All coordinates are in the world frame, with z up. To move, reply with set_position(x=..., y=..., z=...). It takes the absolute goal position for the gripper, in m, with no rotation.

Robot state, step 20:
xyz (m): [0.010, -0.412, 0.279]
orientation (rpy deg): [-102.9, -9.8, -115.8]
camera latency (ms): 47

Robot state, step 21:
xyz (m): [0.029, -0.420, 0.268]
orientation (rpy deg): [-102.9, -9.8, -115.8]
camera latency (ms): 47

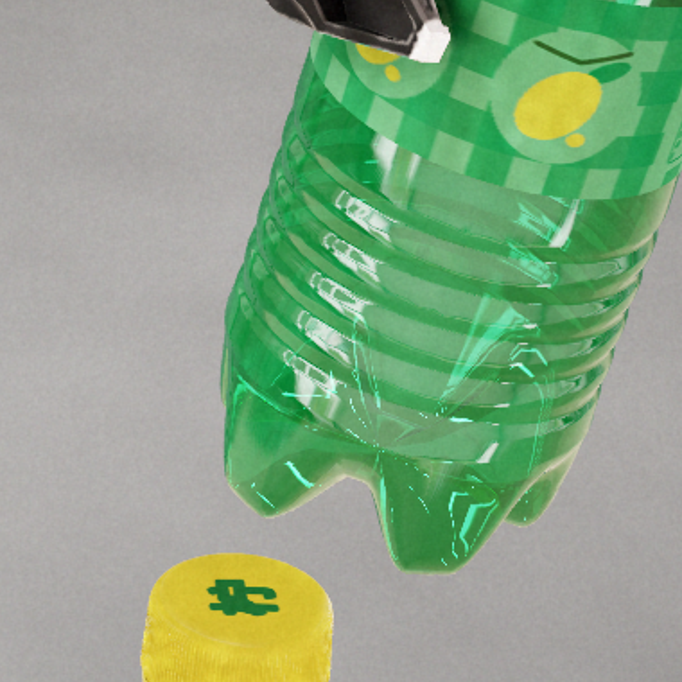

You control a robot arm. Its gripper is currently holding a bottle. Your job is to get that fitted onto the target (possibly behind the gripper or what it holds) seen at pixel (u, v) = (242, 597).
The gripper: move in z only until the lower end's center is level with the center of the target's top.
set_position(x=0.029, y=-0.420, z=0.246)
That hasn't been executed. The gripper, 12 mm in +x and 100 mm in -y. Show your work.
Now at [0.029, -0.420, 0.268]
Move by [0.012, -0.100, 0.000]
x: 0.029 + 0.012 = 0.041
y: -0.420 - 0.100 = -0.520
z: 0.268 + 0.000 = 0.268
Answer: set_position(x=0.041, y=-0.520, z=0.268)
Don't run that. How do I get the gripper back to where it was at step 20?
set_position(x=0.010, y=-0.412, z=0.279)
